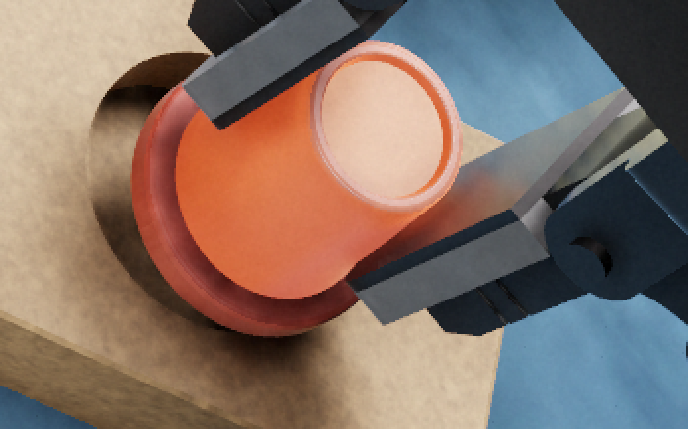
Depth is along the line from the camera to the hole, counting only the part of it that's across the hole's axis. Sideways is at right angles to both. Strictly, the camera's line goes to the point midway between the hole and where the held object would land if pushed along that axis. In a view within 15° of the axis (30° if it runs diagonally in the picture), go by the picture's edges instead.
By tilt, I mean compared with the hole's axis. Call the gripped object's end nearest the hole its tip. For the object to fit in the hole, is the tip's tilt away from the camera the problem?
Yes

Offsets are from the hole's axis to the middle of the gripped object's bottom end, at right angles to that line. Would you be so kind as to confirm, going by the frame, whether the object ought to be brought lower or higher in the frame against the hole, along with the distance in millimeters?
Higher, 3.6 mm

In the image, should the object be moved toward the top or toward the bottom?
Top

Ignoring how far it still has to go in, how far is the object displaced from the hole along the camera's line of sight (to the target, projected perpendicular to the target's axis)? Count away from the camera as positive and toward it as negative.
+0.7 mm

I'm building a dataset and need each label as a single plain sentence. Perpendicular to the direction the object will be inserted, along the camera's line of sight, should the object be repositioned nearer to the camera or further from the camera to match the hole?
It should be repositioned nearer to the camera.

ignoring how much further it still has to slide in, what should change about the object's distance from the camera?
make it closer

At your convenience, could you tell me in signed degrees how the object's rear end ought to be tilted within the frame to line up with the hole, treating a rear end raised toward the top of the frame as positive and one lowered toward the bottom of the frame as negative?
+2°

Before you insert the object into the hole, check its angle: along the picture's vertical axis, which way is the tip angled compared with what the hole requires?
Up
